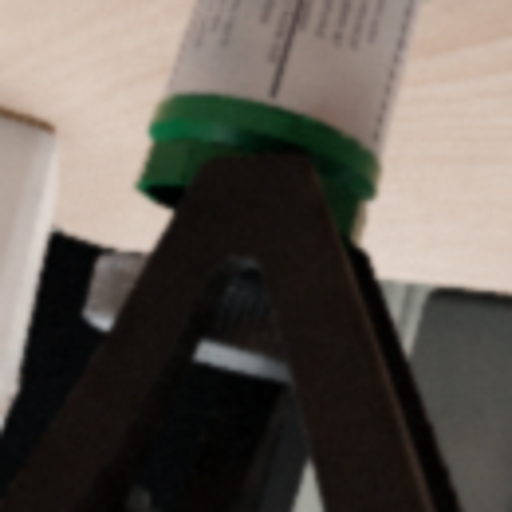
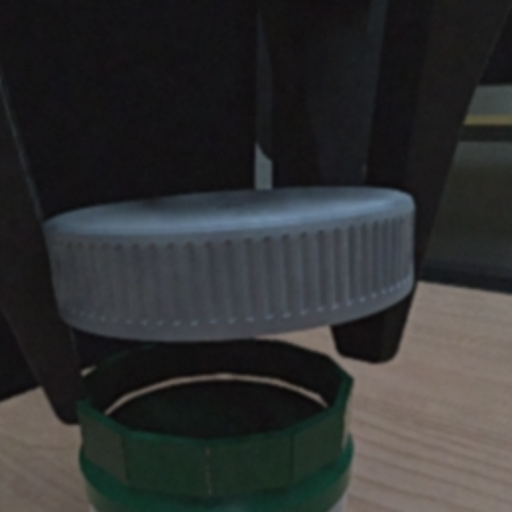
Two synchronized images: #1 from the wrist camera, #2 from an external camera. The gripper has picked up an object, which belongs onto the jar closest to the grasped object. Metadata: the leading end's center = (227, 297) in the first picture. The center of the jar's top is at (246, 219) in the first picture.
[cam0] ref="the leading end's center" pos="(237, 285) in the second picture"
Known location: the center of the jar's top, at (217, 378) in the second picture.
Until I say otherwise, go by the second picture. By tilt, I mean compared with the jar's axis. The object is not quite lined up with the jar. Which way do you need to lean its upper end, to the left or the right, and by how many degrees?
To the right, 4°
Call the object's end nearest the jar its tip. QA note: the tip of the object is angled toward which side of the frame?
Right
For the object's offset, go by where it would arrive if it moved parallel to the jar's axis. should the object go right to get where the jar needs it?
no
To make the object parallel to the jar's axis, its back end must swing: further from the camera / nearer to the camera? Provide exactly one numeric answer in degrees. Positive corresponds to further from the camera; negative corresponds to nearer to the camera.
-1
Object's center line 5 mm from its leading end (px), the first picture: (219, 328)
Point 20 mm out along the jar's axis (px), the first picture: (209, 347)
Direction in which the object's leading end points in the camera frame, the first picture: [0.26, -0.95, 0.17]
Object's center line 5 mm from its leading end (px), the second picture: (233, 243)
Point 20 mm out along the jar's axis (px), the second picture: (211, 215)
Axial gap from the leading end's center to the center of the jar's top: 0.0119 m
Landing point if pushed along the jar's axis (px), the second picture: (238, 377)
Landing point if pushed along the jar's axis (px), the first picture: (248, 223)
